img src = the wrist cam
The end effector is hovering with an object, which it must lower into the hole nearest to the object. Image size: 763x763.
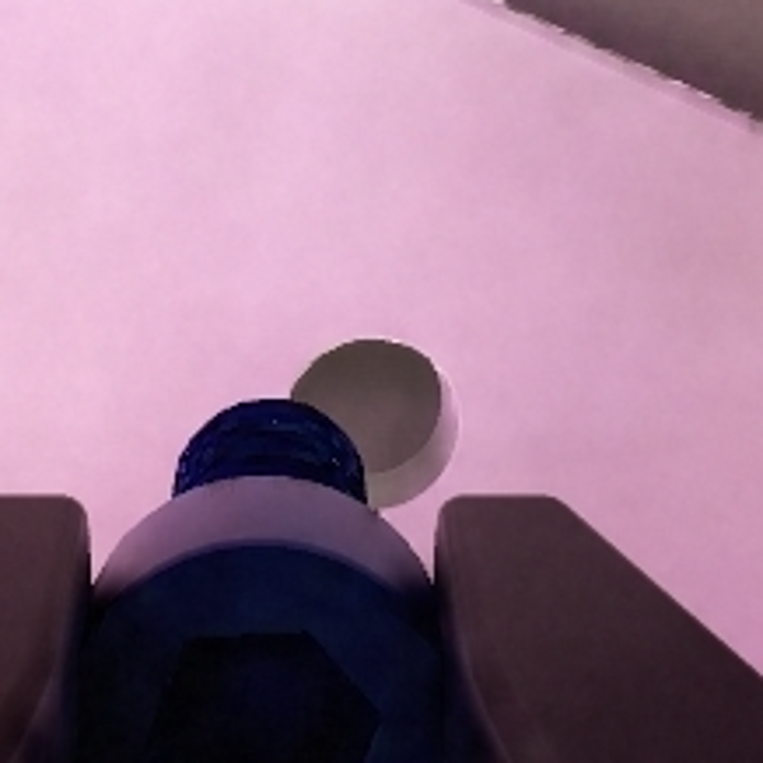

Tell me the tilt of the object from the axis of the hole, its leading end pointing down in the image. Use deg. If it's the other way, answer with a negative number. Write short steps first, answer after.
Leading end at [270, 487]
20 mm back along its center line: [259, 640]
If it were straight, that would be at [262, 562]
The difference has a component of 79.4 px down in the image
At about 28.07 px/mm, that's 79.4 / 28.07 = 2.8 mm
Its tail end leans asin(2.8 / 20) = 8° that way, so its leading end points up in the image
Answer: -8
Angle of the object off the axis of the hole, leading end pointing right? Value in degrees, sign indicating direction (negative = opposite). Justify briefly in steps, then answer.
Leading end at [270, 487]
20 mm back along its center line: [259, 640]
If it were straight, that would be at [262, 562]
The difference has a component of 3.2 px left
At about 28.44 px/mm, that's 3.2 / 28.44 = 0.1 mm
Its tail end leans asin(0.1 / 20) = 0° that way
Answer: 0
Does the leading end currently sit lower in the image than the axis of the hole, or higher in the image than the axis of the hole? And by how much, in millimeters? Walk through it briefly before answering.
Leading end at [270, 487], hole at [371, 423]
Gap along the axis ≈ 23.5 mm
Pushed straight in, it lands at [277, 428]
Its miss has a component of 3.9 px down in the image
Scale that way ≈ 18.78 px/mm
Offset = 3.9 / 18.78 = 0.2 mm
Answer: lower, 0.2 mm
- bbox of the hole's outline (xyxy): [286, 338, 455, 508]
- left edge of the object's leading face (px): [173, 487]
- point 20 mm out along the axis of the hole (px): [383, 471]
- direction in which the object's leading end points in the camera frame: [-0.04, -0.22, 0.97]
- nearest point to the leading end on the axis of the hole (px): [386, 481]
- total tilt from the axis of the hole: 8°
